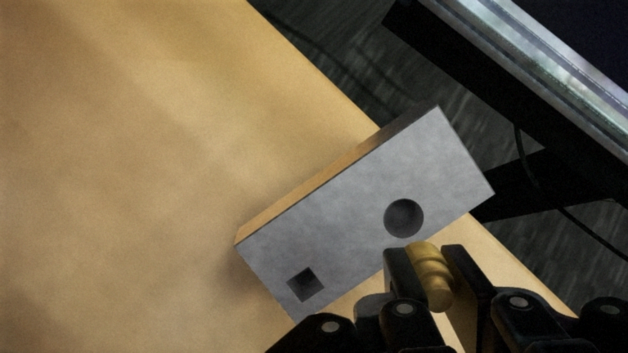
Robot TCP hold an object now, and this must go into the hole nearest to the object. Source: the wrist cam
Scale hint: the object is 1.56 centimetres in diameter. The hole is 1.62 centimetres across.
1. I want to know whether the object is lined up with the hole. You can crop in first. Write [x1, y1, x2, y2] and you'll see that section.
[300, 120, 480, 300]
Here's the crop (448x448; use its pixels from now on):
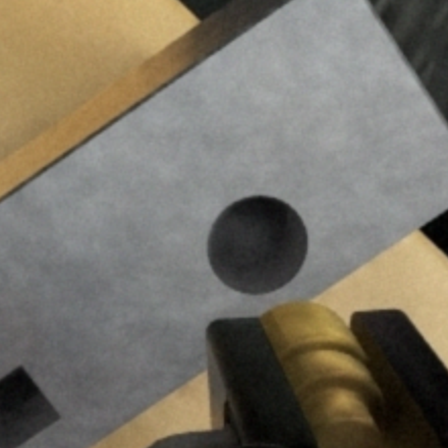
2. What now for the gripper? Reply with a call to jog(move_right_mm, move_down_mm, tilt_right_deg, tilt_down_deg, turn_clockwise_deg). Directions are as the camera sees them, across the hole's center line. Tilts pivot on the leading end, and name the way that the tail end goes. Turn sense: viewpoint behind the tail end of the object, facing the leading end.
jog(1.9, -4.1, 0, -4, 0)
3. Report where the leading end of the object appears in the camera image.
[295, 353]
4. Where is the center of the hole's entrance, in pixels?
[257, 245]
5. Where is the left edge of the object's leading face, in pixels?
[236, 354]
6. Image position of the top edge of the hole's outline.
[259, 195]
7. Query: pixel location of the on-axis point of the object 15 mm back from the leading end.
[325, 409]
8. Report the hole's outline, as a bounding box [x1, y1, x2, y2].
[207, 195, 307, 294]
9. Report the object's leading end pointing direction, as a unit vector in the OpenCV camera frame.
[-0.04, -0.29, 0.96]
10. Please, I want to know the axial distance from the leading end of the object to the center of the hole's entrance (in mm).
33.6
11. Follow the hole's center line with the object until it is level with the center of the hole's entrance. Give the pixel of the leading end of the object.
[244, 270]
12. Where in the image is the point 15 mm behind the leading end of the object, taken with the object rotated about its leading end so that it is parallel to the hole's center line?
[325, 402]
